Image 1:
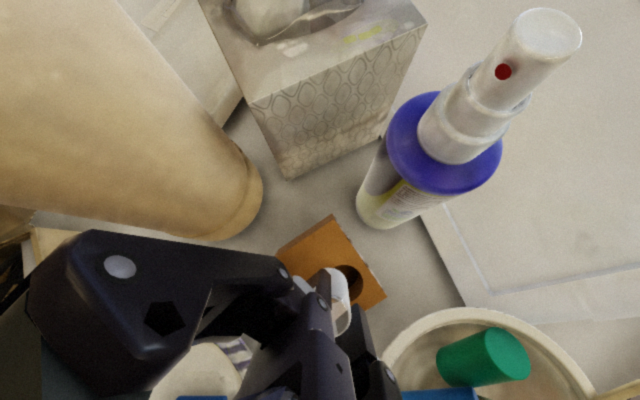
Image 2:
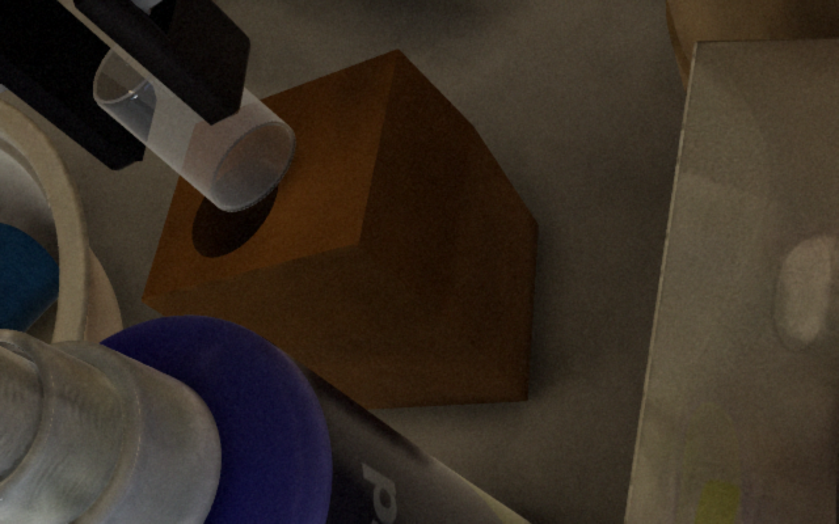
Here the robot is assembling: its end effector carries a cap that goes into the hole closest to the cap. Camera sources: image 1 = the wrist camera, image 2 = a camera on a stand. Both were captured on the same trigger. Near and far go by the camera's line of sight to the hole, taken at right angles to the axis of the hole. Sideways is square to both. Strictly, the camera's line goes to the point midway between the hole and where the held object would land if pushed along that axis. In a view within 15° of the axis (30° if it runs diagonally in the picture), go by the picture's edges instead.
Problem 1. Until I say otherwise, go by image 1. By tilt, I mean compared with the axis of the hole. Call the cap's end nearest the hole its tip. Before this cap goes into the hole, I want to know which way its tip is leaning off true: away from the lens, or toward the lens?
Away from the lens
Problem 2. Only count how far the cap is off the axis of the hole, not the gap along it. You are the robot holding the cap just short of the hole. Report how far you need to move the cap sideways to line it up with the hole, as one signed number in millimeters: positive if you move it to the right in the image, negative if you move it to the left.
+9.3 mm
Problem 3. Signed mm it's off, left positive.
9.3 mm
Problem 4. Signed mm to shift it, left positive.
-9.3 mm
